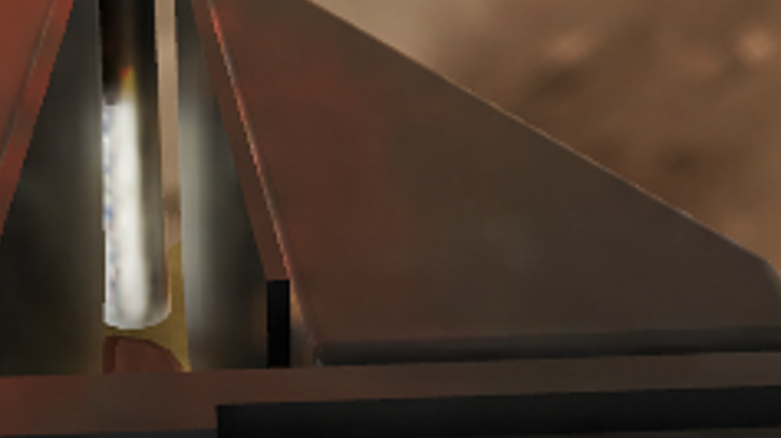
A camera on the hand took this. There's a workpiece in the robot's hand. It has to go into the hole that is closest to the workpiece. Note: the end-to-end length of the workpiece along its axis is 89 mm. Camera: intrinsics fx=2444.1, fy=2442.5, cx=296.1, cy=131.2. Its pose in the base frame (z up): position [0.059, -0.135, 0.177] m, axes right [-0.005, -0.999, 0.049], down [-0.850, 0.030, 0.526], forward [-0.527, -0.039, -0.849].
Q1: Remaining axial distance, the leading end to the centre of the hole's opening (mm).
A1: 1.4 mm

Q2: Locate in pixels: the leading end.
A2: (132, 308)

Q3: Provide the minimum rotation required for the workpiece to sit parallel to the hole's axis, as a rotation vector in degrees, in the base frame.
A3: [0, -3, -8]

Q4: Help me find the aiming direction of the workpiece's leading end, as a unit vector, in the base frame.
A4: [-1.00, 0.01, 0.05]

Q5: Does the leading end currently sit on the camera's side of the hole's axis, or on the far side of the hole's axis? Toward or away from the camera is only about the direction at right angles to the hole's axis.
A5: Far side

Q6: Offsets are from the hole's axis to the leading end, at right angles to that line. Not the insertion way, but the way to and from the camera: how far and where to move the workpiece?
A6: 5.1 mm closer to the camera

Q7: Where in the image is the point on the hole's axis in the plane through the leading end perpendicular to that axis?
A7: (132, 350)

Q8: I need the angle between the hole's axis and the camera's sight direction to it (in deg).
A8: 53

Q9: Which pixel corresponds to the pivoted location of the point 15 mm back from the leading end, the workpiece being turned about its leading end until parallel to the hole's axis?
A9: (155, 138)

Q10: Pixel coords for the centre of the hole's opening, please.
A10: (130, 366)

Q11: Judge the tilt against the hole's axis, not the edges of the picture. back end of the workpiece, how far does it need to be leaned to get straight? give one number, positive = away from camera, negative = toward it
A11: -2°

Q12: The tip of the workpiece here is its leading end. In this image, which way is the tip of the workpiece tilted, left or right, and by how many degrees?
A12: Right, 8 degrees

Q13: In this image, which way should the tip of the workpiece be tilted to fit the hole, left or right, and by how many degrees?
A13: Left, 8 degrees
